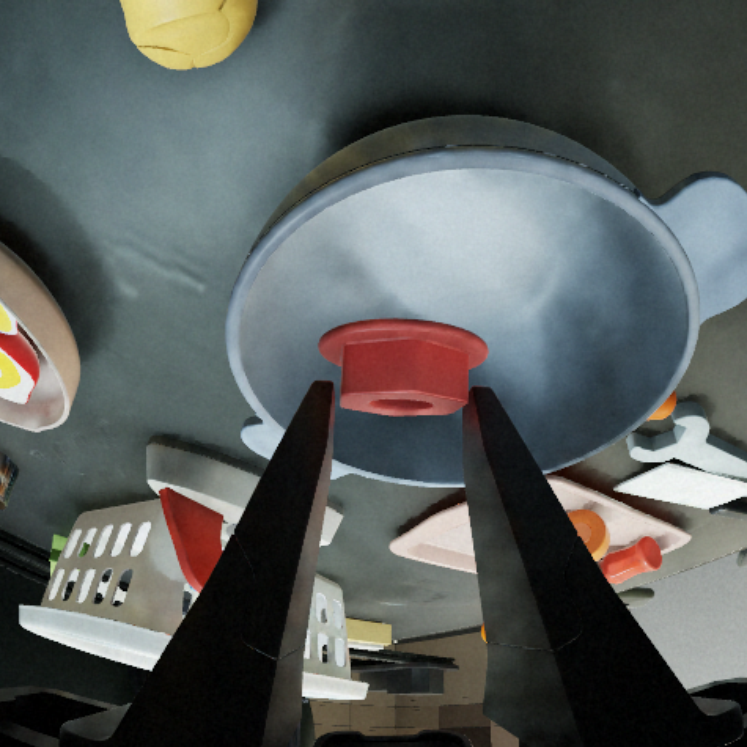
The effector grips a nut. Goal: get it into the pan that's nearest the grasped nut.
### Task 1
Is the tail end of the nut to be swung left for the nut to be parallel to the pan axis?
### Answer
No

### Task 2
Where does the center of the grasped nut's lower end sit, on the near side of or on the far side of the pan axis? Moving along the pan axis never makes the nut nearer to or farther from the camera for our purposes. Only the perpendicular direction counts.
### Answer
Near side

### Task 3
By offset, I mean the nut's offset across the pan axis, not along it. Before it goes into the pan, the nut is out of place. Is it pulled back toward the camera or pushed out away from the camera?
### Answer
Pulled back

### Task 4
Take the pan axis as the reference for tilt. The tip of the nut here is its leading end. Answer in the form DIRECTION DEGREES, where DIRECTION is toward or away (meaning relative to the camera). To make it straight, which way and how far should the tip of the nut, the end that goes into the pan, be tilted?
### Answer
away 26

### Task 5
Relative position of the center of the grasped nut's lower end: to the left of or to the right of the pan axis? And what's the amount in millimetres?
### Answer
Left, 14 mm
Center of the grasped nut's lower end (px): (403, 345)
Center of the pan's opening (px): (466, 379)
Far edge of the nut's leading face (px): (410, 367)
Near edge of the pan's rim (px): (472, 168)
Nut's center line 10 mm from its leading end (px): (401, 394)
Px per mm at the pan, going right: 4.0
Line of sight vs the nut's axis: 73 degrees
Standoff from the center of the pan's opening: 8 mm
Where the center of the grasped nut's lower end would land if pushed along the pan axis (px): (404, 317)
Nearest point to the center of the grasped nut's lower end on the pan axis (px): (468, 406)
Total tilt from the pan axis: 26 degrees
